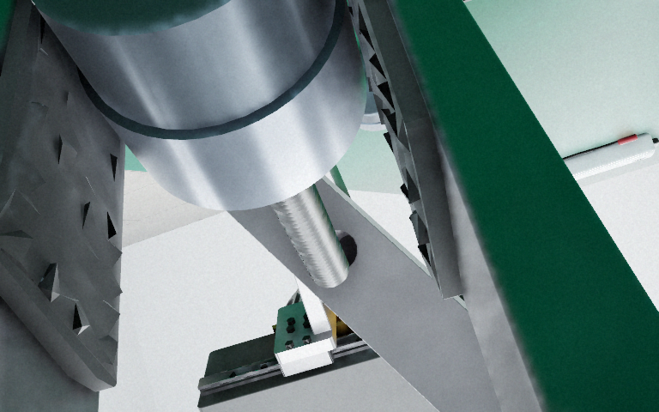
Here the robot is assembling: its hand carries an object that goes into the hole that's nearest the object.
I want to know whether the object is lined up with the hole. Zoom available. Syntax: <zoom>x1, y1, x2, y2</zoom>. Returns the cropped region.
<zoom>240, 220, 400, 380</zoom>
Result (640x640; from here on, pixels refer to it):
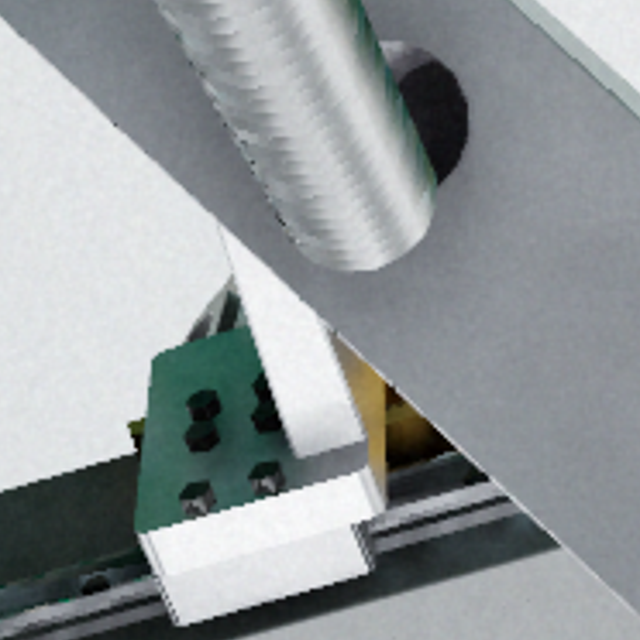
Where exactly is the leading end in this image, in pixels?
(357, 196)
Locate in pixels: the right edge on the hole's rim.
(470, 122)
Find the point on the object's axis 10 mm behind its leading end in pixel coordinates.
(318, 116)
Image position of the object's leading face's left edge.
(278, 196)
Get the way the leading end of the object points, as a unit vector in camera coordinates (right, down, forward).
[0.18, 0.44, 0.88]
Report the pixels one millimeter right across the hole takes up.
18.5
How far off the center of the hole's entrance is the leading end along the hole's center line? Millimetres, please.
Can't tell exactly when looking along the axis: about 0 to 15 mm. A side view would settle it.
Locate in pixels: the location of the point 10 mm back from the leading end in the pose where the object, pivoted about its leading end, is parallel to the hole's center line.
(322, 197)
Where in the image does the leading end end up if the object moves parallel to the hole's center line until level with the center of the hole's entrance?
(392, 194)
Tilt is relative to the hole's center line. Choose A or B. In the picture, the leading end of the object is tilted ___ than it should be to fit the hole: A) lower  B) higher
A
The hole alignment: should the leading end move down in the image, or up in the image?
Up
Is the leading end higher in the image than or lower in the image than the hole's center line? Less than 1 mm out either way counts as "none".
Lower
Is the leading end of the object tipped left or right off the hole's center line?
Right
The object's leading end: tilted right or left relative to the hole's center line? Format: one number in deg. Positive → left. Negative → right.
-1.9
